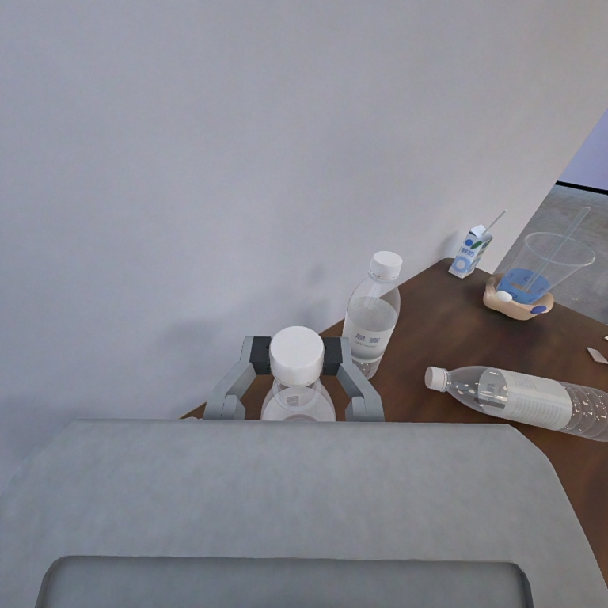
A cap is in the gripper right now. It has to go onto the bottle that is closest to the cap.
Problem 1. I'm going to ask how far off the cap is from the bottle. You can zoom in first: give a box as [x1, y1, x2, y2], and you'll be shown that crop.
[250, 310, 360, 420]
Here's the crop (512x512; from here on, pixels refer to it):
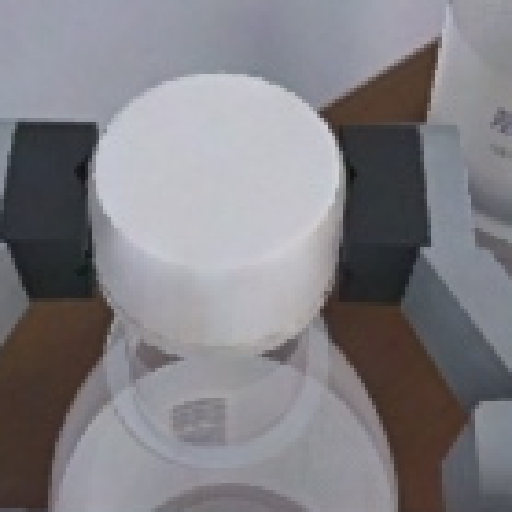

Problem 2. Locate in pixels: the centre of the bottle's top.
(217, 351)

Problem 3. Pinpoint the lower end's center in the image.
(217, 250)

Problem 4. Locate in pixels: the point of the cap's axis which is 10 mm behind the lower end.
(217, 203)

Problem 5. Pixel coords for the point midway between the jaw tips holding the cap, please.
(219, 135)

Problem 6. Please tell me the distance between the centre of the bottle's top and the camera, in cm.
16.5 cm

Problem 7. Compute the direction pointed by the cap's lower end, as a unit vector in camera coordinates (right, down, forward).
[-0.02, 0.75, 0.66]

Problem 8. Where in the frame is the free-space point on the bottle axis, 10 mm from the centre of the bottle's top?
(215, 317)

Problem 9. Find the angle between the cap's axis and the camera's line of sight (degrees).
34

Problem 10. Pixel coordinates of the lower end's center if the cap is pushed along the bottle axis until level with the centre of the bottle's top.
(220, 350)

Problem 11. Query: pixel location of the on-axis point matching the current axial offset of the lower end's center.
(213, 251)
